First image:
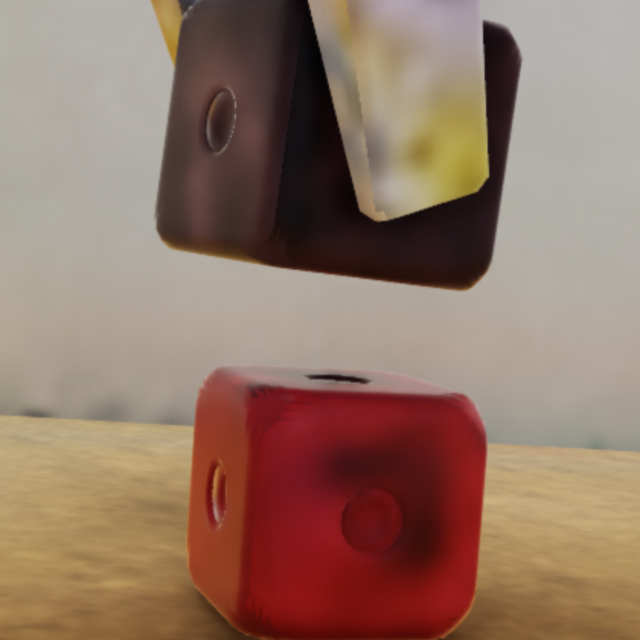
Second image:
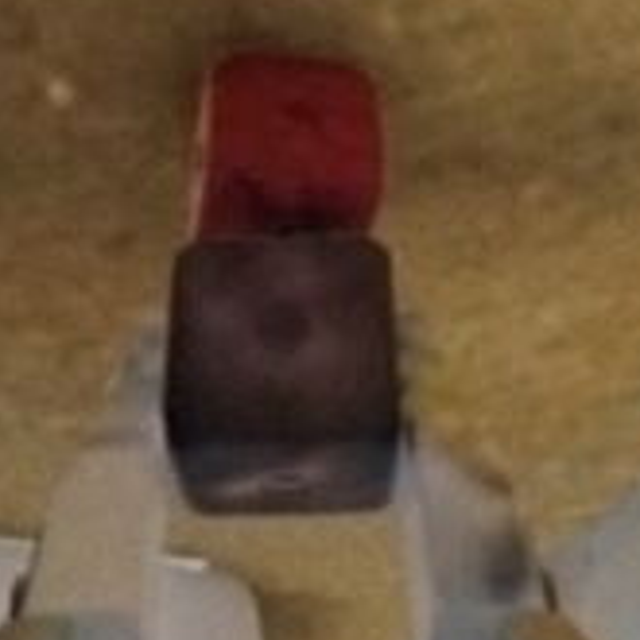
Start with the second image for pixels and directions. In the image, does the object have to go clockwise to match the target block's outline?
Yes.

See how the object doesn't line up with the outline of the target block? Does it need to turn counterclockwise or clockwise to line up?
clockwise

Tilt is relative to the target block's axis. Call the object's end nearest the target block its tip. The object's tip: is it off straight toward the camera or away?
Toward, by 4°.

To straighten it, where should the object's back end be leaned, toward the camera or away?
It should be leaned toward the camera.

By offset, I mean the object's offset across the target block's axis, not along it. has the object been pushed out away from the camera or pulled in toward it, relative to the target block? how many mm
pulled in toward the camera, 5.4 mm

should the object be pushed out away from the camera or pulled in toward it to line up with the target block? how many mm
pushed out away from the camera, 5.4 mm

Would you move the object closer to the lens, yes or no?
No

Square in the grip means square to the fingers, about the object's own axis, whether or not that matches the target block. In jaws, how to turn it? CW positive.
+3°
